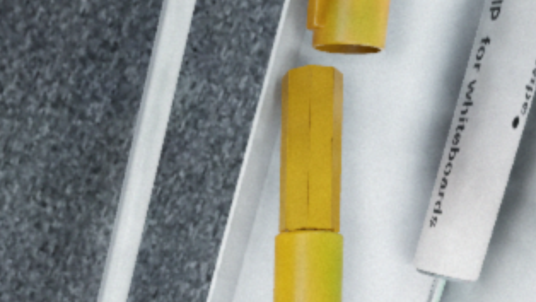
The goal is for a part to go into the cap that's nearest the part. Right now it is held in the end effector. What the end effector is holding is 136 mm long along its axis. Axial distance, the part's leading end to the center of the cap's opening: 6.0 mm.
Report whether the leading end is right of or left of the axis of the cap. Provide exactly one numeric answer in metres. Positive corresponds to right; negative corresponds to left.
-0.007

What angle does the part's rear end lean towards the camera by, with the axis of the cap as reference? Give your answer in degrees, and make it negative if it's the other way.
15

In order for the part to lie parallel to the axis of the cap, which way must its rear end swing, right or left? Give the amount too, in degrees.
Left, 5°

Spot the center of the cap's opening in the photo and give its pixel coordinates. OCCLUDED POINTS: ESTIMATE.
(347, 49)

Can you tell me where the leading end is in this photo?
(312, 76)

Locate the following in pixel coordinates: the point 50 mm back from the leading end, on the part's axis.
(307, 295)

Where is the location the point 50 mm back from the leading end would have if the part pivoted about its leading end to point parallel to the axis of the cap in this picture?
(290, 290)

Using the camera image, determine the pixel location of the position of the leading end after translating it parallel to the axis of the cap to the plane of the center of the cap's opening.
(315, 47)

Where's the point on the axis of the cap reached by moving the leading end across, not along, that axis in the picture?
(344, 77)

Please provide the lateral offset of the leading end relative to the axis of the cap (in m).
0.007 m
